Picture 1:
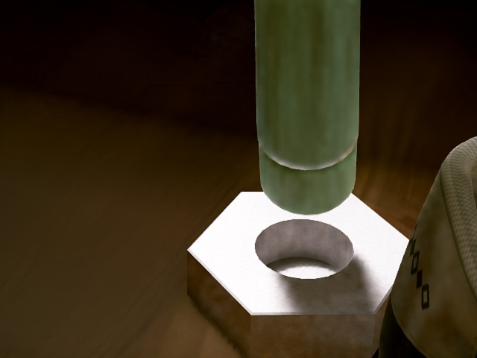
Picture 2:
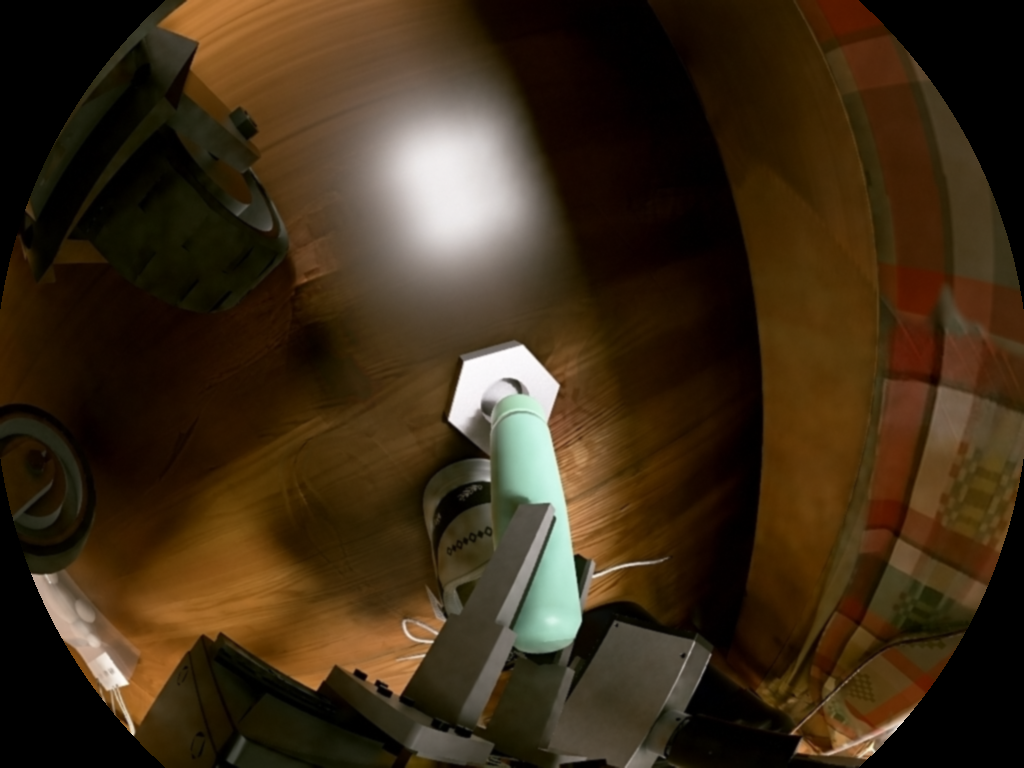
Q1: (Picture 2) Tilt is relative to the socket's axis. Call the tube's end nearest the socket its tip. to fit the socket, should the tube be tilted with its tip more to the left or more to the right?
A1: left
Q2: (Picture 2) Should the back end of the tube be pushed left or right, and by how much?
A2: Right, 14°
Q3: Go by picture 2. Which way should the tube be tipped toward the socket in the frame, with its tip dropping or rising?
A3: dropping
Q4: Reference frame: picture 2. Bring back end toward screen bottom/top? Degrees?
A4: Toward screen top, 6°
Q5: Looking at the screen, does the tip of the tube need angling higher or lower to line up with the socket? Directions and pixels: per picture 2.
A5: Lower
